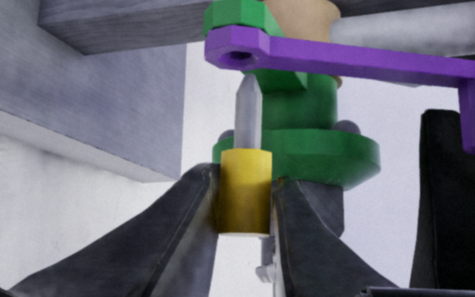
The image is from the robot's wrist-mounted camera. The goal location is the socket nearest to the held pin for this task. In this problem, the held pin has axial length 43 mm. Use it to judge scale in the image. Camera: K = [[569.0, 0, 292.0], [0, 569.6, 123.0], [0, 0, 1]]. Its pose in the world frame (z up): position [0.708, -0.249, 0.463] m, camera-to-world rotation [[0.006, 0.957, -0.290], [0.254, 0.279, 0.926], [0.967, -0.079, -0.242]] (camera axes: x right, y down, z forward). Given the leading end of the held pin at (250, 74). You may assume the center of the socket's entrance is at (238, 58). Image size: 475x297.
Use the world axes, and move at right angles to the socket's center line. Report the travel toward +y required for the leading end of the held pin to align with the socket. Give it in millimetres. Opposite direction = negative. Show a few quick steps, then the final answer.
Move to the right ≈ -3.3 mm, along [0.00, 0.34, 0.94]
Move further from the camera ≈ 2.1 mm, along [-0.03, 0.94, -0.34]
y: -3.3 × 0.34 + 2.1 × 0.94 = 0.9 mm
Final answer: 0.9

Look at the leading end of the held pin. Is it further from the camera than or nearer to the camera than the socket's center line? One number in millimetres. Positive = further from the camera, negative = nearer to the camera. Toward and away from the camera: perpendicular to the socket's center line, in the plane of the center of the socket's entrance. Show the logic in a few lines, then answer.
Leading end at (250, 74), socket at (238, 58)
Gap along the axis ≈ 5.4 mm
Pushed straight in, it lands at (250, 56)
Its miss has a component of 2.8 px nearer to the camera
Scale that way ≈ 1.35 px/mm
Offset = 2.8 / 1.35 = 2.1 mm
Final answer: -2.1

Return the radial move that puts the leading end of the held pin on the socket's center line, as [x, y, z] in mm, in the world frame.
[-0.1, 0.8, -3.8]

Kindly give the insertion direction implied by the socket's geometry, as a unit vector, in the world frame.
[-1.00, -0.03, 0.01]

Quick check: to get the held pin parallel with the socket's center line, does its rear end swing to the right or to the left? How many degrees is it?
1° right

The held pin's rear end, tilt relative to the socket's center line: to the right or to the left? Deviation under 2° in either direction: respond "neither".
neither

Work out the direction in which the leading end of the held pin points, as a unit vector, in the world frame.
[-1.00, -0.02, 0.02]
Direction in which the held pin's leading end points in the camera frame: [0.01, -0.96, 0.27]
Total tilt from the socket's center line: 1°
